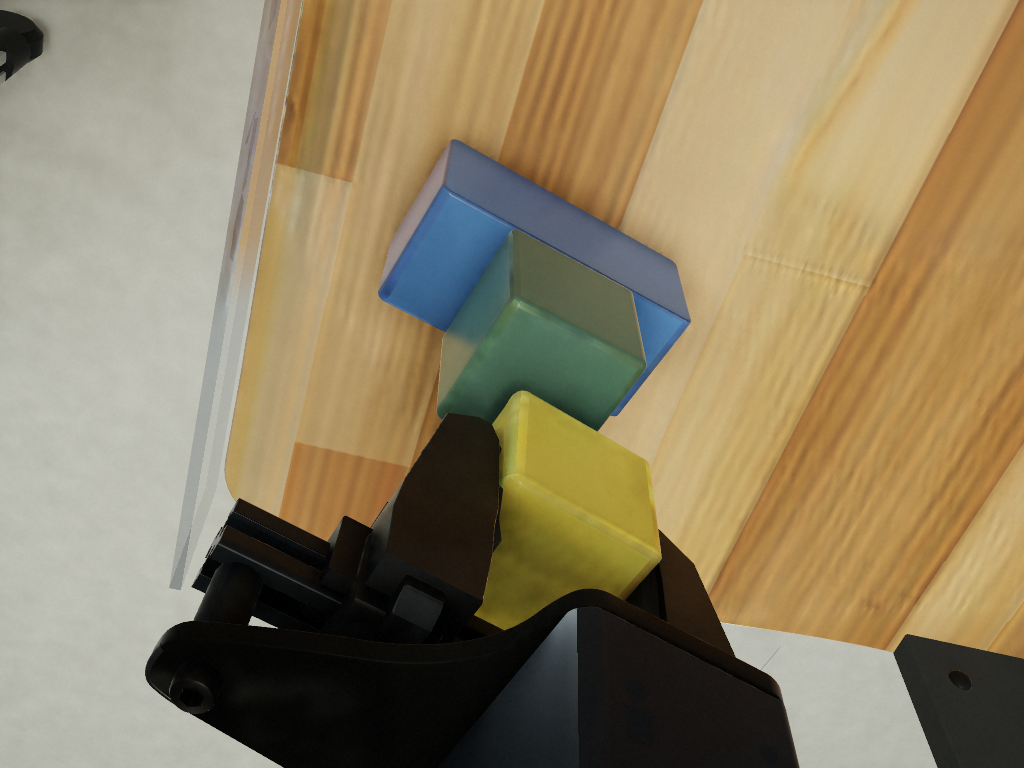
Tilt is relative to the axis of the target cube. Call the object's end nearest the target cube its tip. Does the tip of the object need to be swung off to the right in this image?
No.
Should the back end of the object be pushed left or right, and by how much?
Right, 2°
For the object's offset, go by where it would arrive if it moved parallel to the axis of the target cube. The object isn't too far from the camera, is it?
Yes, it is.
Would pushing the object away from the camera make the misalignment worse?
Yes
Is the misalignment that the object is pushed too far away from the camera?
Yes
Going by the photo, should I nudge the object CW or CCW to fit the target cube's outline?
Nudge it 2° CCW.
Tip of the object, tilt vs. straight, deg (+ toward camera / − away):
-5°
